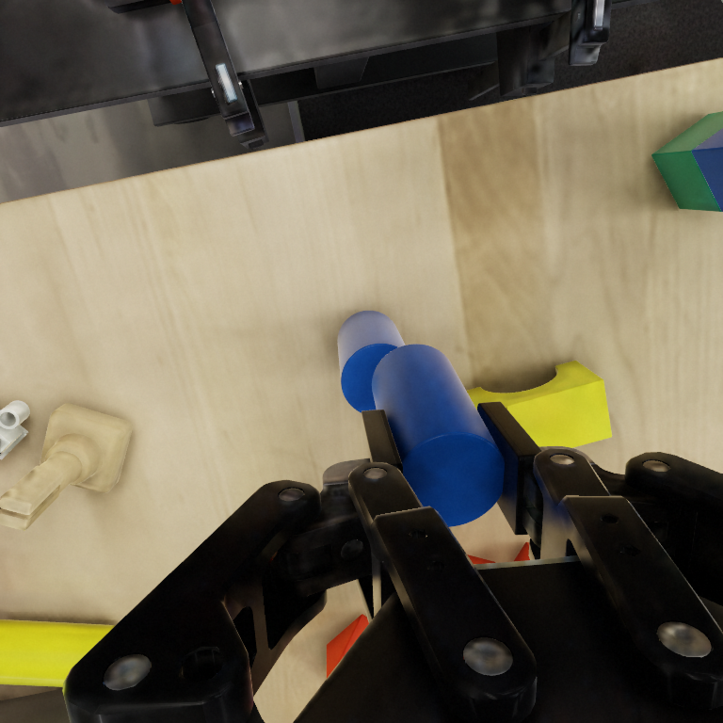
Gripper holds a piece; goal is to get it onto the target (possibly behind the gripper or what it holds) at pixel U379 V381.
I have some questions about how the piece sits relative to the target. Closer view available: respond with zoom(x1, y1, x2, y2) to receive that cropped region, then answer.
zoom(330, 270, 580, 520)
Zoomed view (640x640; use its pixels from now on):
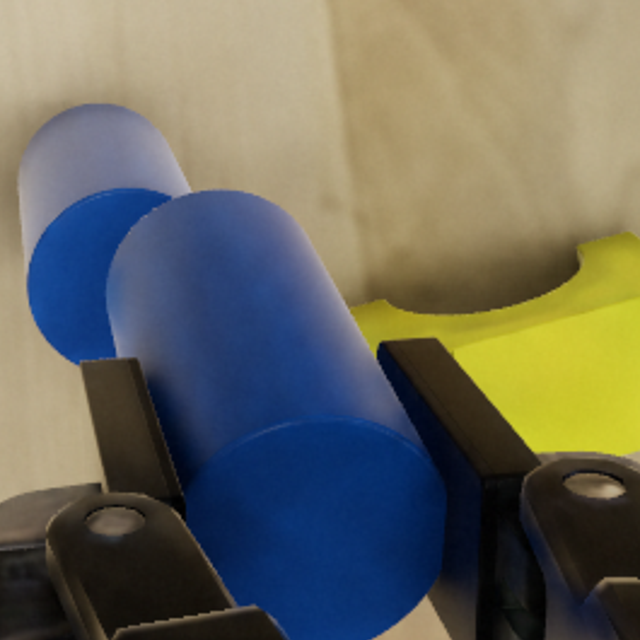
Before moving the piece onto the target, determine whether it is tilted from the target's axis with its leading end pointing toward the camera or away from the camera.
Toward
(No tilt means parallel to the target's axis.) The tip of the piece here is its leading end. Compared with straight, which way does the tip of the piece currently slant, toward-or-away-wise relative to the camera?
Toward the camera
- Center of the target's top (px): (126, 285)
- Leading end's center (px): (212, 287)
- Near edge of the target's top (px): (93, 194)
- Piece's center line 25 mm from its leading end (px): (246, 376)
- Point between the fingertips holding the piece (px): (257, 426)
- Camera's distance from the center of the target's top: 21.7 cm
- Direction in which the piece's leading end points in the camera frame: [-0.08, -0.40, 0.91]
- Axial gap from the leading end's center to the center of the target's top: 15 mm
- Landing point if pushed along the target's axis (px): (197, 254)
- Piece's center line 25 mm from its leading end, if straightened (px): (242, 355)
